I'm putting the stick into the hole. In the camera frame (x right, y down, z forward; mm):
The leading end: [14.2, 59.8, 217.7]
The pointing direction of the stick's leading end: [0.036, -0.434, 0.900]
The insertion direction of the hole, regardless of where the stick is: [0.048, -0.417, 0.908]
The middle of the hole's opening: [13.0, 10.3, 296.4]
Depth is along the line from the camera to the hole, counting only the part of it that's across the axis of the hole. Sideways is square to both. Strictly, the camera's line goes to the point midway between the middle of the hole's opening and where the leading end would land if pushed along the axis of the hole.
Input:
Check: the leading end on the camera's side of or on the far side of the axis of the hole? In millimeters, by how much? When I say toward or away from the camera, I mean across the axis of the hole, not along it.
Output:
12 mm to the far side
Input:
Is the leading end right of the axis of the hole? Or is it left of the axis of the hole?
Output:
Right
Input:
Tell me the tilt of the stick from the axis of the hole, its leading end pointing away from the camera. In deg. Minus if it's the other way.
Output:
-1
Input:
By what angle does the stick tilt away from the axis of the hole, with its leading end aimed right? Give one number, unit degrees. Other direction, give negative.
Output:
-1
